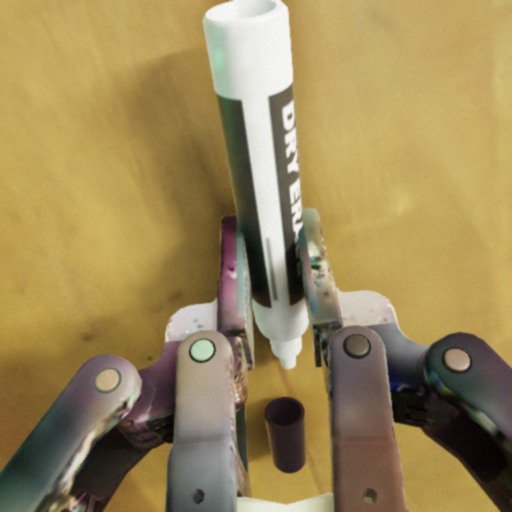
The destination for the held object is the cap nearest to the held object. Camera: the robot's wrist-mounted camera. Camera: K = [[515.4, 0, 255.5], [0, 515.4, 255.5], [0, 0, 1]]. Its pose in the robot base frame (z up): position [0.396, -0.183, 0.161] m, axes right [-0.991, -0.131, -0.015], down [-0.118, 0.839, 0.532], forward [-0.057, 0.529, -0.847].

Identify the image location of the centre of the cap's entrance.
(284,412)
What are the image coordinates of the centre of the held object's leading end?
(288,363)
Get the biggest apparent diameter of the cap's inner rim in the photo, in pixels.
33 px
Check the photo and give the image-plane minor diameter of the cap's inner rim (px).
26 px
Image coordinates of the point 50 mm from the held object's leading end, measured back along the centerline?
(274,249)
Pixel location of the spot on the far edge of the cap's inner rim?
(283,399)
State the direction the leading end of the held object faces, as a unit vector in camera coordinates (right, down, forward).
[0.12, 0.76, 0.64]
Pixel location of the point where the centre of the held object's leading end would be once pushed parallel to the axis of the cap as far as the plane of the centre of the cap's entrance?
(292,406)
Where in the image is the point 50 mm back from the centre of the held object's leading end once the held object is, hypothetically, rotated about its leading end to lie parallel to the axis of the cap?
(276,235)
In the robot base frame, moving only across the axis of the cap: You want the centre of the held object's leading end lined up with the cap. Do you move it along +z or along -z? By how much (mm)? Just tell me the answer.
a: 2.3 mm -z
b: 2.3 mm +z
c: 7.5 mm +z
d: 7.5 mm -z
b
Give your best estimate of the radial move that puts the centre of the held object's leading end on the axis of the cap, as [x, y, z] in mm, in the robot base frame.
[3.0, 0.7, 2.3]
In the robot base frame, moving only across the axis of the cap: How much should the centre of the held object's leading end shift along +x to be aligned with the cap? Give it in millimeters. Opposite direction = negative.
3.0
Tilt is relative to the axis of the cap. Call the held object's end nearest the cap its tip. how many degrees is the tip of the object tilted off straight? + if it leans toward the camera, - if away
-8°
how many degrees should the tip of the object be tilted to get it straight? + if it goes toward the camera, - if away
+8°
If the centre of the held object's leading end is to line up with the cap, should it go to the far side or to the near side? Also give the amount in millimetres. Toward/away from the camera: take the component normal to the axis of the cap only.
near side, 2.2 mm
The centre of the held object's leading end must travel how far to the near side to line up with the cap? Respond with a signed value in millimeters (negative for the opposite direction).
2.2
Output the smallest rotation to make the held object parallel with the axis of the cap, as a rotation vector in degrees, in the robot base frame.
[8, 2, -1]
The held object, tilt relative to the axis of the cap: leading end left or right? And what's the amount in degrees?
right, 1 degree
